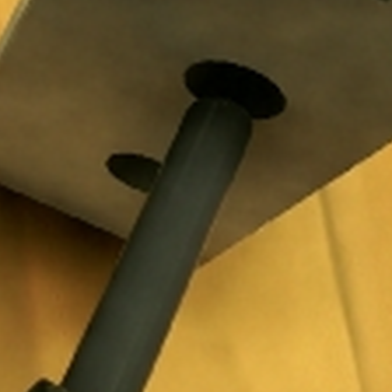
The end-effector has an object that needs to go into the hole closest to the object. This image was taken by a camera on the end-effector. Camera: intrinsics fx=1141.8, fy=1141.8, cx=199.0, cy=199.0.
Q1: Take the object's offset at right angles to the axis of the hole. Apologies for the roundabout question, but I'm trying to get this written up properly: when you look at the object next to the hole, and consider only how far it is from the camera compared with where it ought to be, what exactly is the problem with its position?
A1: It's too far from the camera
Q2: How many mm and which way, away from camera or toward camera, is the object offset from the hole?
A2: 3.3 mm away from the camera.
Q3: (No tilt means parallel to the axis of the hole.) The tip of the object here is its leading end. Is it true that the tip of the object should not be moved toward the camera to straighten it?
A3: No
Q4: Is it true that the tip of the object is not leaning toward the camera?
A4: Yes
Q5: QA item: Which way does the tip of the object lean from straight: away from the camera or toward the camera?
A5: The tip leans 6° away from the camera.
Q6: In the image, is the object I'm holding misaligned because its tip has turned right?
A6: Yes
